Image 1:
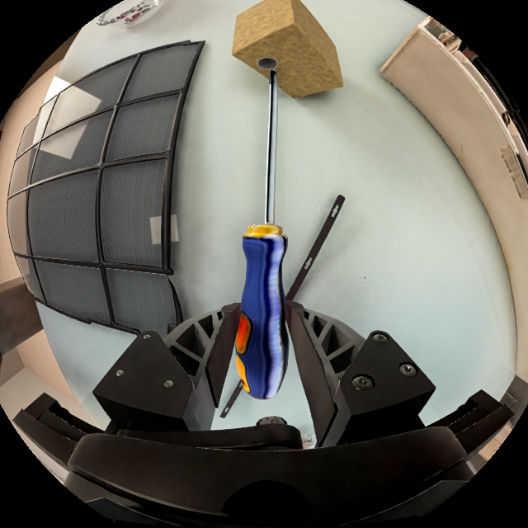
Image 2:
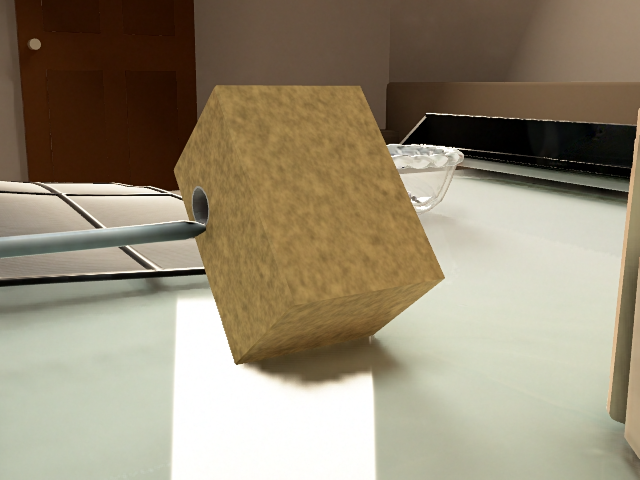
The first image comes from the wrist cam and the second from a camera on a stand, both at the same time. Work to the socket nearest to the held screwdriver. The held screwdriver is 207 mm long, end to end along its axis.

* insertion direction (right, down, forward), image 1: [0.00, -0.98, -0.20]
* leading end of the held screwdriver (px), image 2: (205, 228)
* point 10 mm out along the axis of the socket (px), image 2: (166, 209)
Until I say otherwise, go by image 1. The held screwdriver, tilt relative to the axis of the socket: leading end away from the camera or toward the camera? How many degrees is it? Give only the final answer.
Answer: 0 deg
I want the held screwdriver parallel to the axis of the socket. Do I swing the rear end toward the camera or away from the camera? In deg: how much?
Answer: 0 deg
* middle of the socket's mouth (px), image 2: (200, 206)
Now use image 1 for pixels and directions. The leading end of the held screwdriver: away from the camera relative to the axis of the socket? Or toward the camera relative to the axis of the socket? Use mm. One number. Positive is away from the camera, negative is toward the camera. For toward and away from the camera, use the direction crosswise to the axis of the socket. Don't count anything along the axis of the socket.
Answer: +5.6
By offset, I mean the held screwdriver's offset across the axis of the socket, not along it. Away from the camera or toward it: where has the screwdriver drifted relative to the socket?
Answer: Away from it
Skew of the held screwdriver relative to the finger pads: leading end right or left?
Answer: right
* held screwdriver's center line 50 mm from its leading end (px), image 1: (271, 137)
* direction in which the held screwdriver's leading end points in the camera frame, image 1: [0.03, -0.98, -0.19]
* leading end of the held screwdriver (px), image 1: (273, 69)
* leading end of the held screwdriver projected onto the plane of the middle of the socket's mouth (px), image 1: (273, 69)
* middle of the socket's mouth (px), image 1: (267, 63)
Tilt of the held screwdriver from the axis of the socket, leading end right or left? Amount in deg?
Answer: right, 2 deg
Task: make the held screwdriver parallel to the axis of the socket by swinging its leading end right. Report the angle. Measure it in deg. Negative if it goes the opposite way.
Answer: -2
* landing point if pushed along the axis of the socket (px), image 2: (206, 227)
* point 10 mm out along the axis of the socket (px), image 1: (267, 74)
